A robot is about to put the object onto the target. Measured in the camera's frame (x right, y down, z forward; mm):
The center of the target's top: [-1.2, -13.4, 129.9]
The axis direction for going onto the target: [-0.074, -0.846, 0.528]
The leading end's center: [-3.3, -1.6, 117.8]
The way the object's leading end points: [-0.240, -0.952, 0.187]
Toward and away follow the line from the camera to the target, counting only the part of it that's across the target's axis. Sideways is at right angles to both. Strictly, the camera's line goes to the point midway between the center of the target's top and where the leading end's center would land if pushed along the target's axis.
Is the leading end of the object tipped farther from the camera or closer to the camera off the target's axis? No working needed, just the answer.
Closer
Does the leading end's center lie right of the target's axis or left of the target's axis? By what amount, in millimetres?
3.1 mm left
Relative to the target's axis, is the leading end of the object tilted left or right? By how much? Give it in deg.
9° left
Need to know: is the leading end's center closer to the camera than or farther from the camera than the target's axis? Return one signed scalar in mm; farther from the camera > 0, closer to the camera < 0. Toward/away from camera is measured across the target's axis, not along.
-4.1
